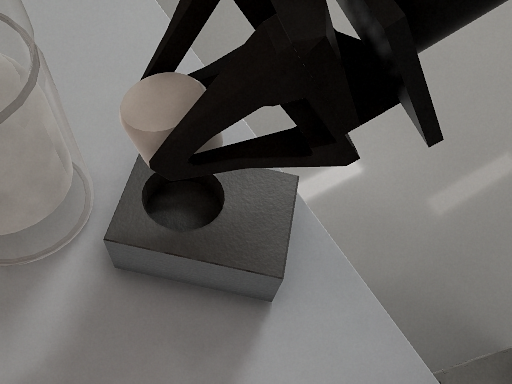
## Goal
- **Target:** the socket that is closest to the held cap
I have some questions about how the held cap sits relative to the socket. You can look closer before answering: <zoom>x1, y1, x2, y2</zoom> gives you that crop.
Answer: <zoom>50, 50, 260, 260</zoom>
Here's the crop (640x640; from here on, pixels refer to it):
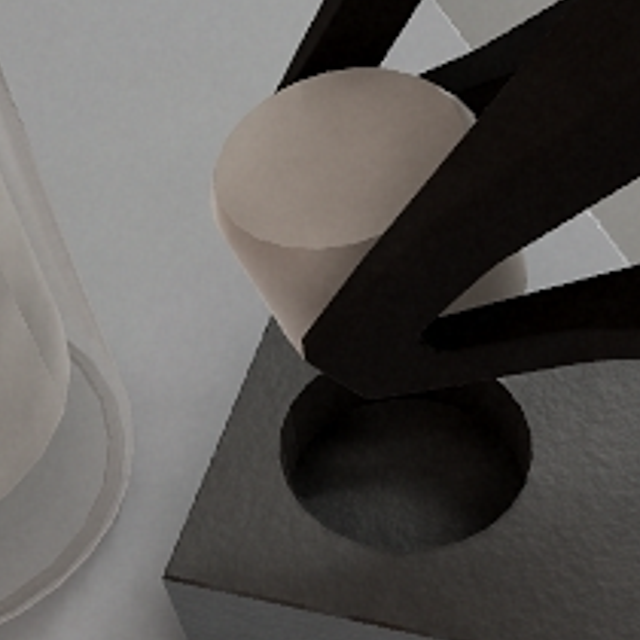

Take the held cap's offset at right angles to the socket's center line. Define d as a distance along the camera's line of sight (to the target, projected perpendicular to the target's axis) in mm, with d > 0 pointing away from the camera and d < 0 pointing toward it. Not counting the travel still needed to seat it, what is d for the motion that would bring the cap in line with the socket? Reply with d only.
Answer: -5

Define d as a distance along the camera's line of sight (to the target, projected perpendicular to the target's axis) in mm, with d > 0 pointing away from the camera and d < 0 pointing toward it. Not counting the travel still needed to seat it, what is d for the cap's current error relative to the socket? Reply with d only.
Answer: 5

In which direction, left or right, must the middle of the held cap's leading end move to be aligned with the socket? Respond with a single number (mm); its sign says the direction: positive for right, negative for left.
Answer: 0

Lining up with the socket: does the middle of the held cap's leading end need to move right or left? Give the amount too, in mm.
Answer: 0 mm

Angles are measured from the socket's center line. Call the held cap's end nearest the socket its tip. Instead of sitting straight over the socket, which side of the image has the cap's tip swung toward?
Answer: Right

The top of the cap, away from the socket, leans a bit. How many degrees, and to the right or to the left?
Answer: 15° to the left
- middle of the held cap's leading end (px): (403, 287)
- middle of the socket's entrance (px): (407, 444)
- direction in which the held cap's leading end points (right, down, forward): [0.13, 0.52, 0.85]
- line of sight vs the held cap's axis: 41°
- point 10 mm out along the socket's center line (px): (406, 413)
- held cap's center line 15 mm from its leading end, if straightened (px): (401, 222)
